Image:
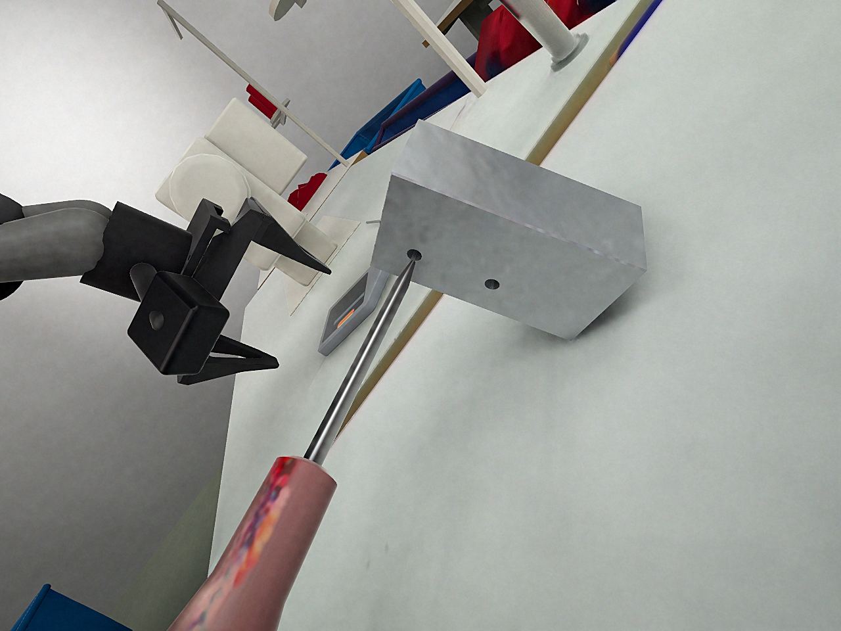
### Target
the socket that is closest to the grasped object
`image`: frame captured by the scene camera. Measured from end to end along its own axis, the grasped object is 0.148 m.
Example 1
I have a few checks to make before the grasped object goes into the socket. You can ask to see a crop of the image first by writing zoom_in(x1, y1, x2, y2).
zoom_in(350, 220, 460, 330)
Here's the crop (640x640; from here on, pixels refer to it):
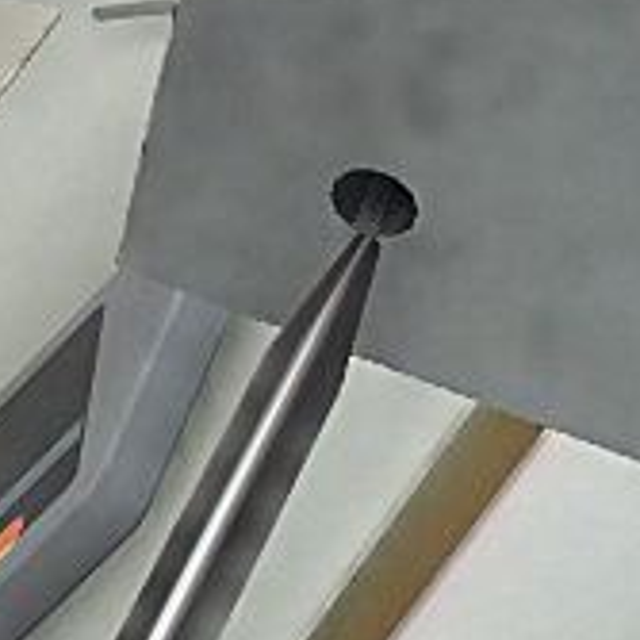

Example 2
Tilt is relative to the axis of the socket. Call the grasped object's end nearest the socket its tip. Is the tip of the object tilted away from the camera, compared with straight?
Yes

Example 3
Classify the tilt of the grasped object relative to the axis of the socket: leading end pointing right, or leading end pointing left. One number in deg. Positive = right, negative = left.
4

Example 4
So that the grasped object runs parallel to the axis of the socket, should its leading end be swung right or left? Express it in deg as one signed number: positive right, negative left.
-4
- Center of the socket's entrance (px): (374, 203)
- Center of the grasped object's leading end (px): (366, 245)
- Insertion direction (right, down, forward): [0.25, -0.77, 0.59]
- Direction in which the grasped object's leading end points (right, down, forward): [0.31, -0.71, 0.63]
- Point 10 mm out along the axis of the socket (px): (328, 322)
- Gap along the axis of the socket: 3.1 mm
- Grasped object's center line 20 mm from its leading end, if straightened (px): (269, 501)
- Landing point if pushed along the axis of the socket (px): (380, 210)
